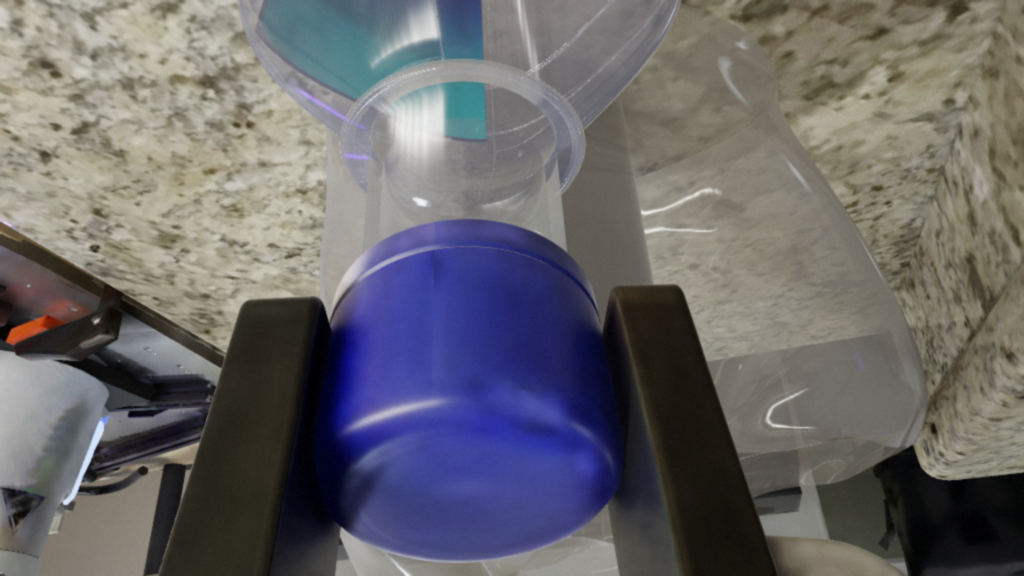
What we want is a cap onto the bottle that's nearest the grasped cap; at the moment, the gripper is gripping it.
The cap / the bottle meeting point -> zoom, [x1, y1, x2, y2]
[220, 56, 740, 576]
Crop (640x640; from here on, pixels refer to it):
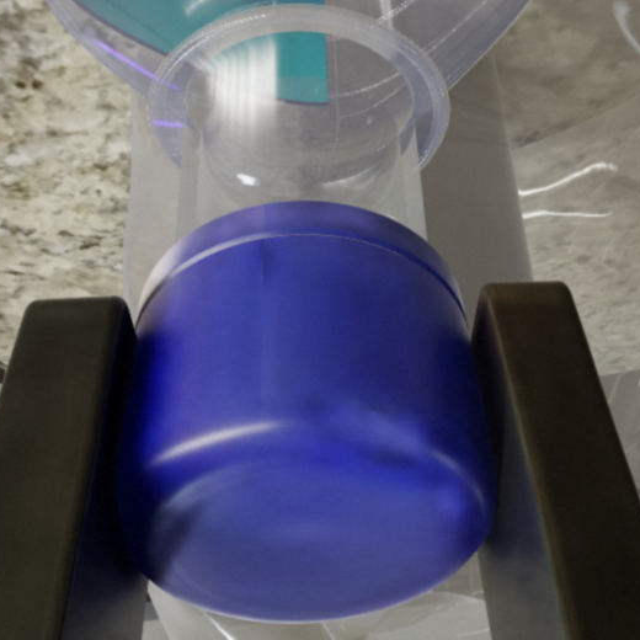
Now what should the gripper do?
Swing the cap's tail end 17° away from the camera, pivoting on its leading end. Then push it straight on.
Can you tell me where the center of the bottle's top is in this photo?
(302, 272)
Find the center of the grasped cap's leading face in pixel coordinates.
(302, 327)
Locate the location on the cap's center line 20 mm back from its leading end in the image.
(307, 509)
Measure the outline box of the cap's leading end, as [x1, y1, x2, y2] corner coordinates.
[139, 197, 461, 426]
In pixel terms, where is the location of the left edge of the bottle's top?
(173, 274)
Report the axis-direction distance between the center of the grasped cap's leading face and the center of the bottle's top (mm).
6.1 mm
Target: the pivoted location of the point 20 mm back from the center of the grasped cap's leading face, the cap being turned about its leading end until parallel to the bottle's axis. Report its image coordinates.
(306, 539)
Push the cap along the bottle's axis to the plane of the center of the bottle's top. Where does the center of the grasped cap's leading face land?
(302, 272)
